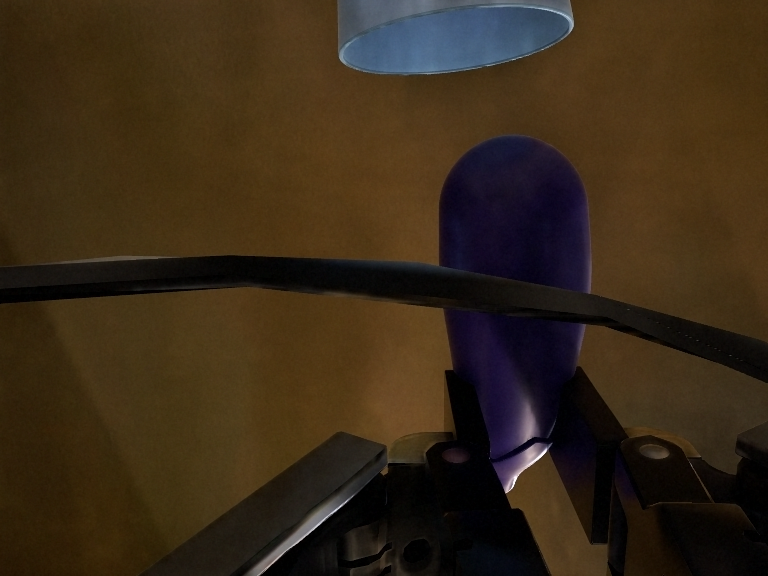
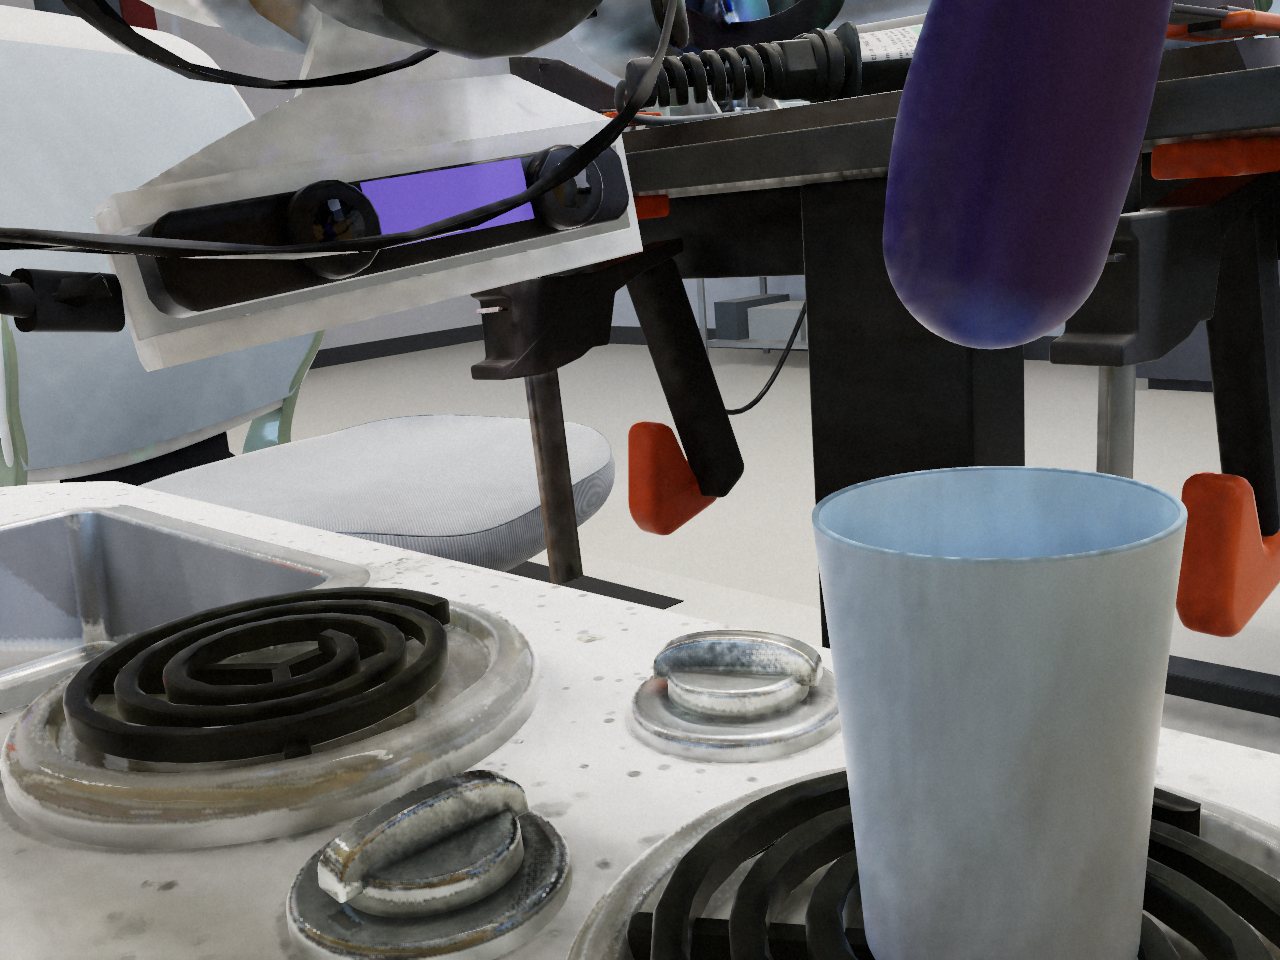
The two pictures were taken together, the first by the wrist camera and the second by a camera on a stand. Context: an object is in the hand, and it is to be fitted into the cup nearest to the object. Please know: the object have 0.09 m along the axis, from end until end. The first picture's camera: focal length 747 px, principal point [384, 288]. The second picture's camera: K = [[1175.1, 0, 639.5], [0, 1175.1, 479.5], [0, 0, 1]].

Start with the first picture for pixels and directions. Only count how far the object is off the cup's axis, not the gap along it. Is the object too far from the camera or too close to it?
Too close to the camera, by 7.7 mm.
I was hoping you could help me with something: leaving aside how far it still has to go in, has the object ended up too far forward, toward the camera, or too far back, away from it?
forward
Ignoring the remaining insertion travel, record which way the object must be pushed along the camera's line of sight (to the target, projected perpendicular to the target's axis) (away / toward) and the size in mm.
Away, 7.7 mm
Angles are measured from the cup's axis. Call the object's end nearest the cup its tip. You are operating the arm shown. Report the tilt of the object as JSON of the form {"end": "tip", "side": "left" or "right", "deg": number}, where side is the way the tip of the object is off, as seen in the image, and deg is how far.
{"end": "tip", "side": "right", "deg": 4}
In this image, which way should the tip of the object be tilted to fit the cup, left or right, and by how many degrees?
Left, 4 degrees
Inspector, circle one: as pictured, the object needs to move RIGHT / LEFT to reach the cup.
Left
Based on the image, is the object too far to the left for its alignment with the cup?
No
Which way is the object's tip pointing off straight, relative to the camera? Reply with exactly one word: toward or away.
toward
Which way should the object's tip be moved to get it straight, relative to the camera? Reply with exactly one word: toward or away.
away
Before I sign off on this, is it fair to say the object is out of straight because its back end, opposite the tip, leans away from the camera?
Yes
